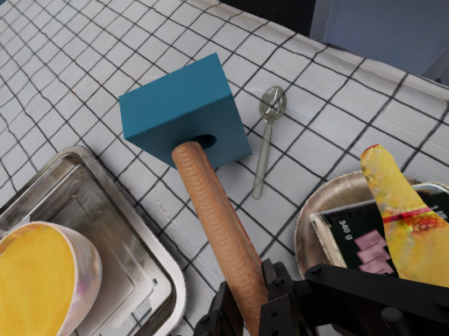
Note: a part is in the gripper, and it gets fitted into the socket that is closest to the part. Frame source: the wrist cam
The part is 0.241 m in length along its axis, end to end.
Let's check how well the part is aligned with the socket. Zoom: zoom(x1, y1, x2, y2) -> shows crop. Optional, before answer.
zoom(120, 110, 270, 260)
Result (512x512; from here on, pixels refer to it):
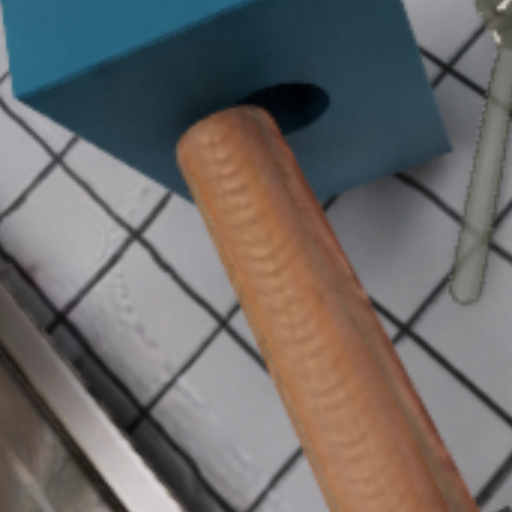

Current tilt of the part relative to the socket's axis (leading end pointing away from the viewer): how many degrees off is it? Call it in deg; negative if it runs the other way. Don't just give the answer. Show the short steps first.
If it were straight, the part would be seen about 62° from end-on
It's seen about 62° from end-on
Its back end leans 62 - 62 = 0°
Final answer: 0

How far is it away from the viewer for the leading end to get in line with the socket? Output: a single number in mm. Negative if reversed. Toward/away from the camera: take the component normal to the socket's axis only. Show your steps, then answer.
Leading end at [223, 134], socket at [278, 112]
Gap along the axis ≈ 1.7 mm
Pushed straight in, it lands at [221, 128]
Its miss has a component of 1.5 px away from the viewer
Scale that way ≈ 1.96 px/mm
Offset = 1.5 / 1.96 = 0.8 mm
Final answer: -0.8

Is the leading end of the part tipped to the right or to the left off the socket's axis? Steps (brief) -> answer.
Leading end at [223, 134]
50 mm back along its center line: [308, 316]
If it were straight, that would be at [272, 330]
The difference has a component of 39.0 px to the right
At about 4.57 px/mm, that's 39.0 / 4.57 = 8.5 mm
Its back end leans asin(8.5 / 50) = 10° that way, so its leading end points to the left
Final answer: Left
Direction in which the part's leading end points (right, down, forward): [-0.44, -0.84, 0.32]
